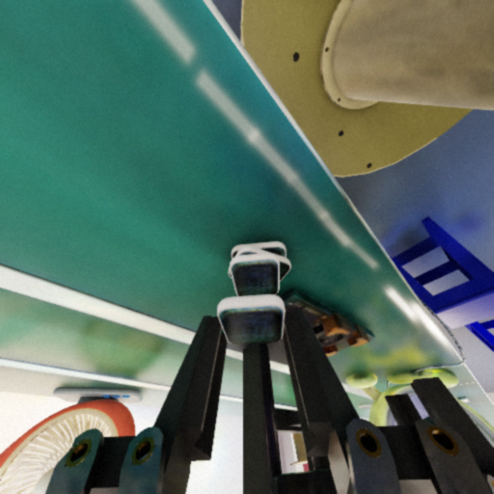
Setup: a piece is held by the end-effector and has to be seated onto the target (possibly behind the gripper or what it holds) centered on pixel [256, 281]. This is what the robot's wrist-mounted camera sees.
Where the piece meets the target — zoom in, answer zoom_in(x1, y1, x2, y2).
zoom_in(170, 230, 310, 370)
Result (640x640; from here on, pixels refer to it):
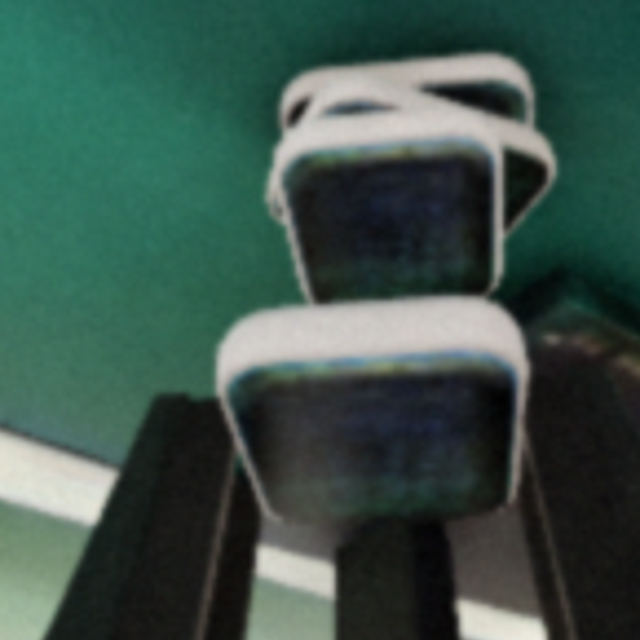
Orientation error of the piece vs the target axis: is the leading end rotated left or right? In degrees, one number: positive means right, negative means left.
0
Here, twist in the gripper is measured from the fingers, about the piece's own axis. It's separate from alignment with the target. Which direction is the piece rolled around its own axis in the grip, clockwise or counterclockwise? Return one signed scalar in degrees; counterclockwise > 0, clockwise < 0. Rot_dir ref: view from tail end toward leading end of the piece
0
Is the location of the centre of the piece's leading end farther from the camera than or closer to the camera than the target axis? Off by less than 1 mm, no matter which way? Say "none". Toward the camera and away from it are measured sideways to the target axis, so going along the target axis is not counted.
closer
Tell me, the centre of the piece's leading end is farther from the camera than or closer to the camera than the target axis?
closer
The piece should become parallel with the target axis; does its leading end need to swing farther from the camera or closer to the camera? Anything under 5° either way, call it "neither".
neither
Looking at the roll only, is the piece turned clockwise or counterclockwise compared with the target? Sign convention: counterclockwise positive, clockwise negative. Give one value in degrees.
-1
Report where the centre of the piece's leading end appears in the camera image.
[377, 378]
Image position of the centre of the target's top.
[395, 236]
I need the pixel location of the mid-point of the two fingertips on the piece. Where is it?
[382, 447]
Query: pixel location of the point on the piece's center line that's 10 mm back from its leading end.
[380, 448]
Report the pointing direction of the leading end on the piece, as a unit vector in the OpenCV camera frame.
[-0.02, -0.65, 0.76]
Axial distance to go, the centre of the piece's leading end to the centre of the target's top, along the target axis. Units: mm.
31 mm
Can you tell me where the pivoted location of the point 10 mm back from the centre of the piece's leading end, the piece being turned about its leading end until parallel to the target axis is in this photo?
[381, 448]
